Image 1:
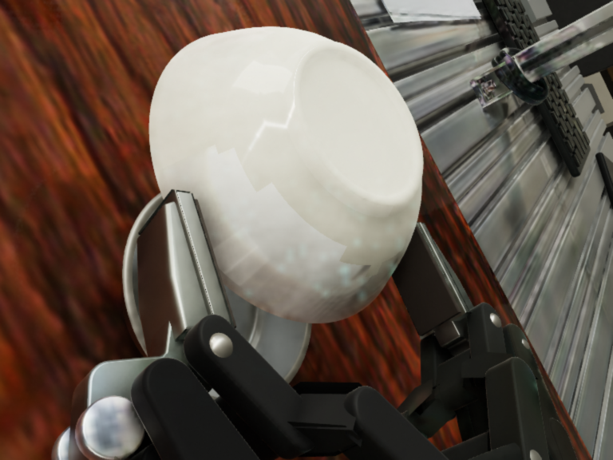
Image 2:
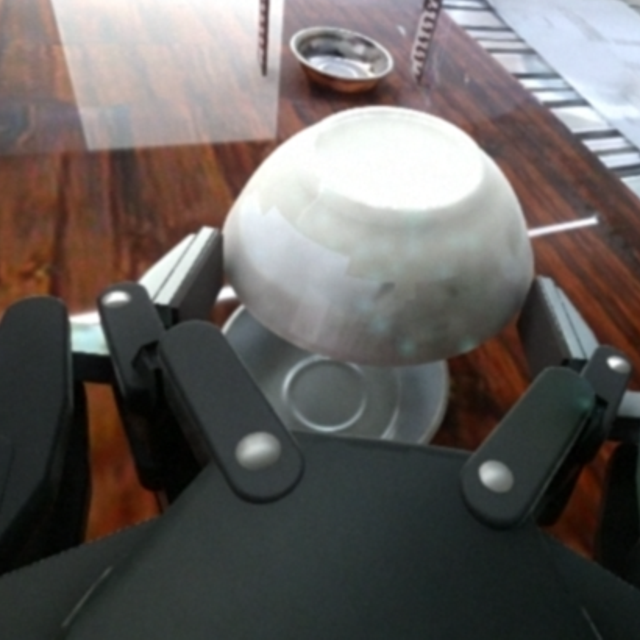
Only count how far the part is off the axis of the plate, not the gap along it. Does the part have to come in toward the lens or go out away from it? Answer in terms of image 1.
in
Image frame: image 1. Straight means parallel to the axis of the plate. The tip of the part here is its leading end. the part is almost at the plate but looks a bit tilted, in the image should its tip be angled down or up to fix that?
its tip should be angled up.
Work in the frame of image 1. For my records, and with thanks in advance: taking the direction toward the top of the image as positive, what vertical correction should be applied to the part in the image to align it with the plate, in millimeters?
-25 mm
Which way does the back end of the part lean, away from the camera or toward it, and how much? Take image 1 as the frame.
Toward the camera, 4 degrees.
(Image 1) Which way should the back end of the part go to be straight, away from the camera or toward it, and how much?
Away from the camera, 4 degrees.
